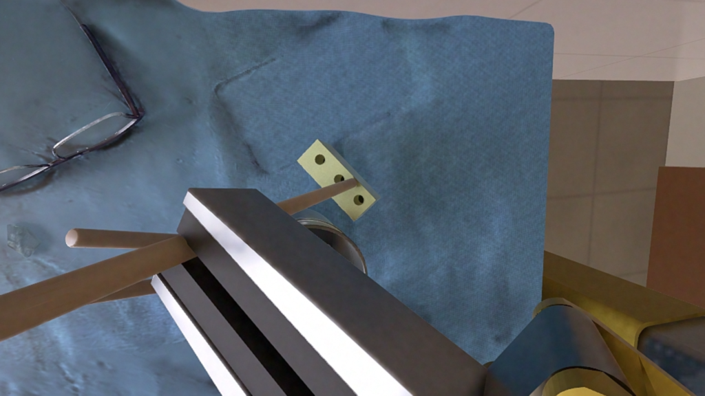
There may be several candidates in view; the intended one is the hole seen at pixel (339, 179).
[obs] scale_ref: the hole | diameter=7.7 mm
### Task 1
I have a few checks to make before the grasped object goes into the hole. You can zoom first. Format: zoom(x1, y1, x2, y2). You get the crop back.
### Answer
zoom(290, 140, 390, 240)
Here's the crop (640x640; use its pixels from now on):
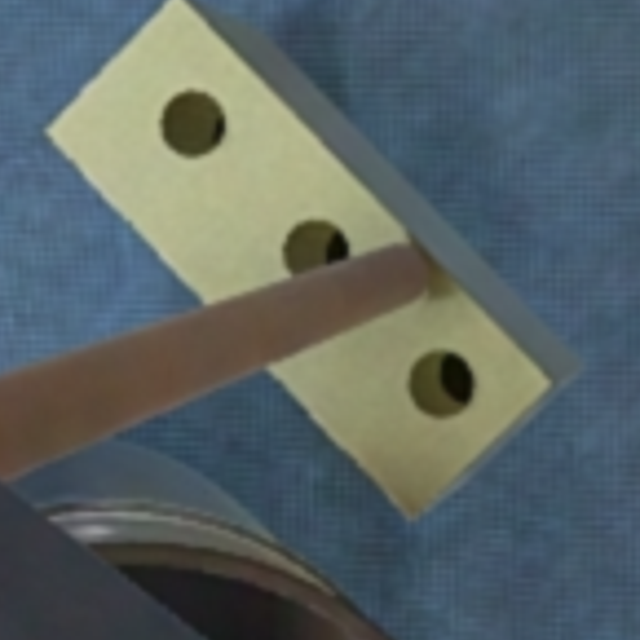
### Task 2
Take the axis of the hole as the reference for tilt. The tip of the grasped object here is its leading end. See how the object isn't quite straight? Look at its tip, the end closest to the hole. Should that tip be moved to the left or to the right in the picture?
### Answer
Left
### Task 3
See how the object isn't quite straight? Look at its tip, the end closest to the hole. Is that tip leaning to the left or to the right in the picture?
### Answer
Right
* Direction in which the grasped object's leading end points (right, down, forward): [0.28, -0.16, 0.95]
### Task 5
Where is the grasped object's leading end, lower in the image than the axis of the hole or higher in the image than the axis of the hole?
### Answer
Lower
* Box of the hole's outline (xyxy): [283, 218, 349, 286]
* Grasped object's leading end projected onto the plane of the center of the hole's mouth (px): (401, 274)
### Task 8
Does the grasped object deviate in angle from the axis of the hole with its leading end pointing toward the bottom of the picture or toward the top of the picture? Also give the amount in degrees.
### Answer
Up, 6°
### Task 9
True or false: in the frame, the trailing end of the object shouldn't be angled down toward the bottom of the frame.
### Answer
True
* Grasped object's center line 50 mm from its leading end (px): (232, 338)
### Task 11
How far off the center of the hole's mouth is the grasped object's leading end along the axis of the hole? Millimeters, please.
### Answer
Can't tell exactly when looking along the axis: about 0 to 18 mm. A side view would help.
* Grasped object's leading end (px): (399, 274)
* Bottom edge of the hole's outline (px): (316, 287)
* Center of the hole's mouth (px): (316, 252)
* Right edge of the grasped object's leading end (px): (430, 274)
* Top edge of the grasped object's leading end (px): (398, 242)
